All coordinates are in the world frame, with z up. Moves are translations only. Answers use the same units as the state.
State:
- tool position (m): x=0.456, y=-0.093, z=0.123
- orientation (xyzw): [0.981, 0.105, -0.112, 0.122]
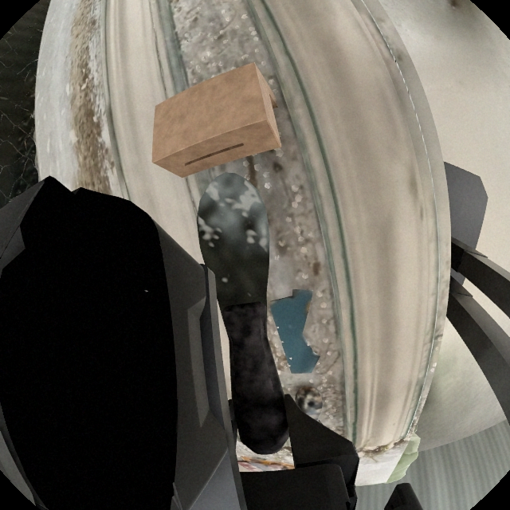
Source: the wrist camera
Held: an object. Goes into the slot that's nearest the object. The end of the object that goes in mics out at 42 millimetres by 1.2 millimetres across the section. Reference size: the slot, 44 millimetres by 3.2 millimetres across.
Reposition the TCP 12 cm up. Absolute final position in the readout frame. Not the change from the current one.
x=0.456, y=-0.093, z=0.243
